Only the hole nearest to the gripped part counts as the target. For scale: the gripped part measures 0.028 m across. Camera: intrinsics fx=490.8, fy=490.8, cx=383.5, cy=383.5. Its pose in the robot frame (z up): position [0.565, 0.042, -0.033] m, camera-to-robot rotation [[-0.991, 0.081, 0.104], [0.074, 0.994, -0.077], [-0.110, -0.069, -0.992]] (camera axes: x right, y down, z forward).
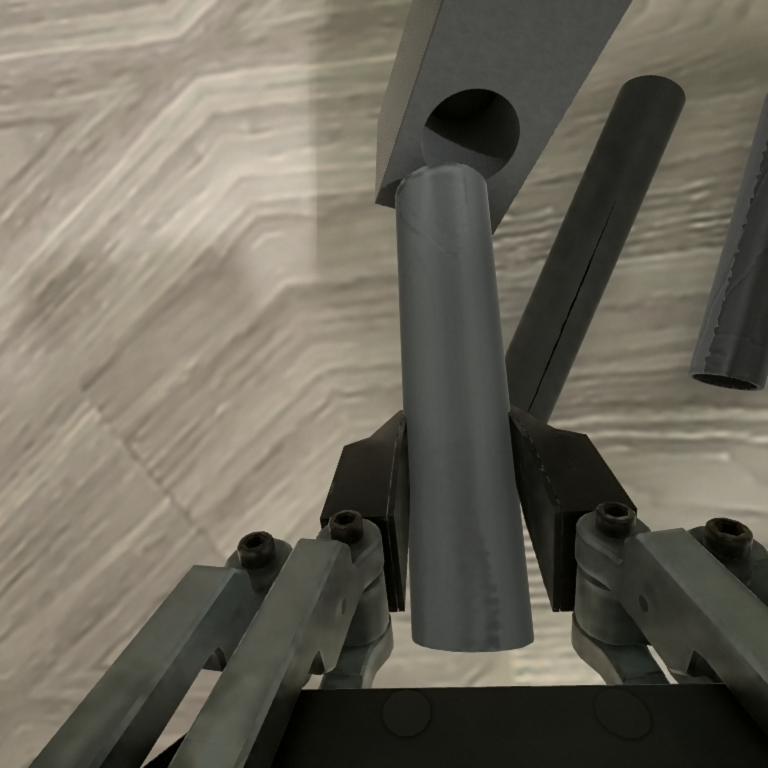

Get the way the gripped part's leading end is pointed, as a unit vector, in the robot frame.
[-0.02, -0.97, -0.23]
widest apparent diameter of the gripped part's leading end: 92 px
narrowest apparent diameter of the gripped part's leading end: 60 px
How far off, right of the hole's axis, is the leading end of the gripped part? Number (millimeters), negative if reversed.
-10.7
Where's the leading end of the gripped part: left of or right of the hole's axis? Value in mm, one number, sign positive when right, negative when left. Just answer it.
-10.7
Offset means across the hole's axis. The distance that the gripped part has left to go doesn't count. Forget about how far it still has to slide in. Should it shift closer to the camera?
Yes
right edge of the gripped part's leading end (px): (486, 186)
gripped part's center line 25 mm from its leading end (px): (445, 266)
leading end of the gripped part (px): (440, 194)
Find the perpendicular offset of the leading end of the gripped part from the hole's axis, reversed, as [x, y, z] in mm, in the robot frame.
[-9.7, -5.0, 9.0]
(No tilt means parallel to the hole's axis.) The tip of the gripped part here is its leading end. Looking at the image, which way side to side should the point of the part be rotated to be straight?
Left
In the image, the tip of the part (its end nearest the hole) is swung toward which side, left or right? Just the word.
right
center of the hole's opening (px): (469, 140)
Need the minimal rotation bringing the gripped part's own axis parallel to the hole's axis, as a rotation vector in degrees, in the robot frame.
[17, 0, 0]
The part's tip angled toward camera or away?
toward
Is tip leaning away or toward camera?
toward
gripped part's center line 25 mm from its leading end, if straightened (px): (445, 248)
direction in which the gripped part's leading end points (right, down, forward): [-0.03, -0.95, 0.30]
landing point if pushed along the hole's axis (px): (438, 175)
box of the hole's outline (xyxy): [421, 88, 519, 184]
